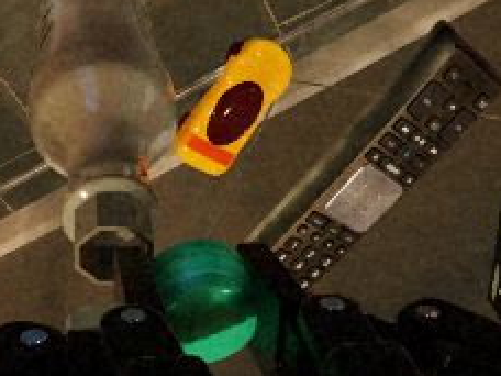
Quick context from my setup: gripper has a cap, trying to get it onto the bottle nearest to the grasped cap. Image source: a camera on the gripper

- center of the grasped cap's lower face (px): (193, 279)
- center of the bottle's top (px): (113, 256)
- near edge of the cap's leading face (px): (190, 238)
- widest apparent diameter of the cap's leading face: 107 px
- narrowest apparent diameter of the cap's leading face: 76 px
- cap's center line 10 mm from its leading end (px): (199, 308)
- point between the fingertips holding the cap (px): (188, 279)
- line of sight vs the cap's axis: 45°
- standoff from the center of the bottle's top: 6.7 mm
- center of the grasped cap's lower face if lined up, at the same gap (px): (114, 276)
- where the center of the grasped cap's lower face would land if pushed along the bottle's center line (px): (189, 260)

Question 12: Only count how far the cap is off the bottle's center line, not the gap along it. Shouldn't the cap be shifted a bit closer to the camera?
Yes

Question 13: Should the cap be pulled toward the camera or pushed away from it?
pulled

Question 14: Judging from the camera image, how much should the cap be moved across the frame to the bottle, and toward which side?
18.6 mm toward the left

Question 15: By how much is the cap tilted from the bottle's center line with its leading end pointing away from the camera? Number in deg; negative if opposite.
1

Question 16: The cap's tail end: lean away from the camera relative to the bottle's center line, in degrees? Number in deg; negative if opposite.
-1
